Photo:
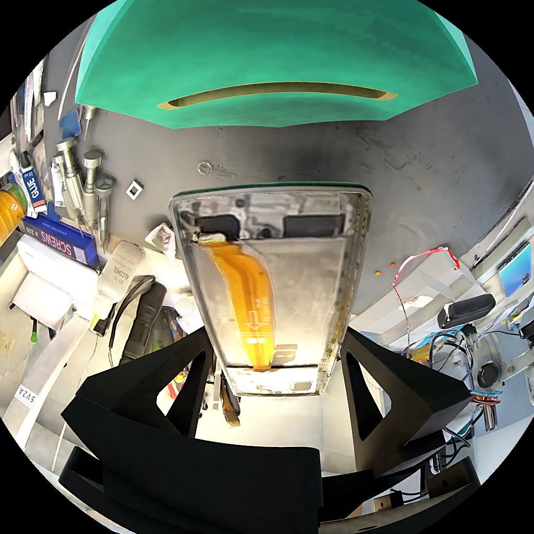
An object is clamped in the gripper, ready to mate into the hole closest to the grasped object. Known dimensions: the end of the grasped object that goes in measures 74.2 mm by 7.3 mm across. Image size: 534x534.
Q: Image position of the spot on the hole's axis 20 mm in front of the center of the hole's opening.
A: (279, 140)
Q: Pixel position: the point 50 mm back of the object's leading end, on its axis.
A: (274, 297)
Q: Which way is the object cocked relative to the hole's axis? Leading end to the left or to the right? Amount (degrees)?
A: 0°
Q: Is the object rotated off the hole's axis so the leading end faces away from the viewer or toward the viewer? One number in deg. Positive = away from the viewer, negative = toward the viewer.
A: -9
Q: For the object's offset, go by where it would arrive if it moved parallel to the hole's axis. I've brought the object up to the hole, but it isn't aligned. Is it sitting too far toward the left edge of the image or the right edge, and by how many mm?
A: The left edge, 4.7 mm
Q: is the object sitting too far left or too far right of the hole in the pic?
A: too far left
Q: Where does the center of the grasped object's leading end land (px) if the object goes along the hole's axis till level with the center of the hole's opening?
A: (262, 88)
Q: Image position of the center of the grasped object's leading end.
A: (267, 182)
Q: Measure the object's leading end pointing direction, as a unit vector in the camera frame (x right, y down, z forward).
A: [-0.06, -0.83, -0.55]
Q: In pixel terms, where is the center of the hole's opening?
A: (276, 87)
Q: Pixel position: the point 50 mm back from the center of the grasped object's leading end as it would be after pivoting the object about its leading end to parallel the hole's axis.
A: (273, 309)
